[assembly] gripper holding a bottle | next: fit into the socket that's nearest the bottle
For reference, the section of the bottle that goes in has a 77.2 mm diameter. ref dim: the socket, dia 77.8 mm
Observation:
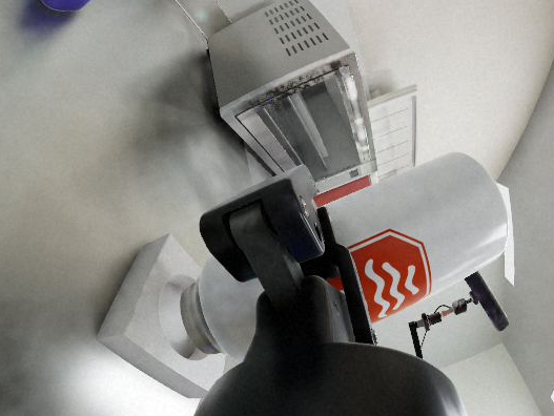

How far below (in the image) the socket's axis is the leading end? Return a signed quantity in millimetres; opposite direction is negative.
4.5
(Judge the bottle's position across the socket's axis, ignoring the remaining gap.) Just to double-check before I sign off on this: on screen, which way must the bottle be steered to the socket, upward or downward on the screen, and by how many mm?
Upward, 4.5 mm
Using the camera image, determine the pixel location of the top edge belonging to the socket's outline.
(180, 274)
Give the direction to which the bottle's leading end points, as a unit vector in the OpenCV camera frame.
[-0.91, 0.39, 0.12]
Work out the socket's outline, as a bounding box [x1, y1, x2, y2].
[158, 274, 217, 360]
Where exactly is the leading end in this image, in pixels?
(201, 319)
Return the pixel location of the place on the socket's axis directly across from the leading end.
(210, 311)
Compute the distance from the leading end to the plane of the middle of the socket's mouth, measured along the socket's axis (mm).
22.2
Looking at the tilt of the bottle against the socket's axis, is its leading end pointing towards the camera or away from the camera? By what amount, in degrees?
10° towards
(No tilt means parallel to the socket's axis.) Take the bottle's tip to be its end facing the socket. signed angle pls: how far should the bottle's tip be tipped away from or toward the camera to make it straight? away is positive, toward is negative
+10°
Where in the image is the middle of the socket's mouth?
(190, 316)
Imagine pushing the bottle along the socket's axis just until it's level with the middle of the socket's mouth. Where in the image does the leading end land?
(180, 324)
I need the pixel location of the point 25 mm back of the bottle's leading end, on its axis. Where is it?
(228, 310)
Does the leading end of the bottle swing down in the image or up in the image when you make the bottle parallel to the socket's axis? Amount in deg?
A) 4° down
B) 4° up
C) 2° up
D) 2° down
B
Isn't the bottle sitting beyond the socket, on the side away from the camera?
No
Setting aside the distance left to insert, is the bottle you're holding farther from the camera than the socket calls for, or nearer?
Nearer
